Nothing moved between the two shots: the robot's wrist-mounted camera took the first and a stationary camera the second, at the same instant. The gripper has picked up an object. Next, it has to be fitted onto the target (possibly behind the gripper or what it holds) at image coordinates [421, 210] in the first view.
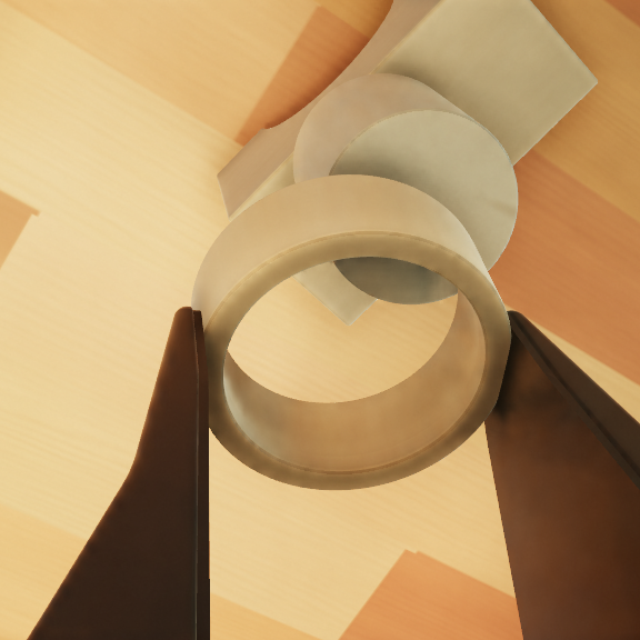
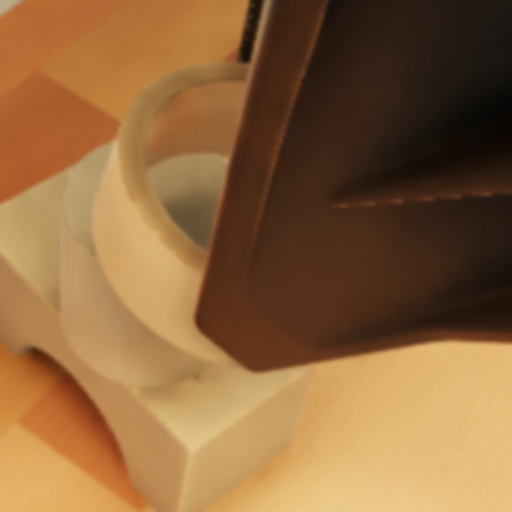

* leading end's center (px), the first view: [339, 306]
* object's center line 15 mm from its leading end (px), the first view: [356, 371]
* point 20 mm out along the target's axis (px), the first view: [460, 257]
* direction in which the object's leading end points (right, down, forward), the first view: [-0.15, -0.55, 0.82]
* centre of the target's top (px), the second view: [159, 202]
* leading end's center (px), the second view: [234, 246]
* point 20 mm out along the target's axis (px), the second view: [170, 101]
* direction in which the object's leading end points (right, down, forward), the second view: [-0.32, 0.52, 0.79]
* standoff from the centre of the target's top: 7.0 mm
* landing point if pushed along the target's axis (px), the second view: [228, 277]
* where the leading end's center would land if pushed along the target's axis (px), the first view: [330, 288]

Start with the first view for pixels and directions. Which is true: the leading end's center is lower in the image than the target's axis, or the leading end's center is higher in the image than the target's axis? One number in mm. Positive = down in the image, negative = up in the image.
+10.8

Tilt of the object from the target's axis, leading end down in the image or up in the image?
up

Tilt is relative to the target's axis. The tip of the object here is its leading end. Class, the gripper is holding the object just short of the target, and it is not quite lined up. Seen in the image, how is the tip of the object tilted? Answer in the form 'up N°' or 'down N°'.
up 11°

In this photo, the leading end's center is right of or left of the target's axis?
left

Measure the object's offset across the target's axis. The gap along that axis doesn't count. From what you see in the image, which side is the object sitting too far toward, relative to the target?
The left

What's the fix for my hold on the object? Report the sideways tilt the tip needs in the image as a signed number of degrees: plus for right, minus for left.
-2°
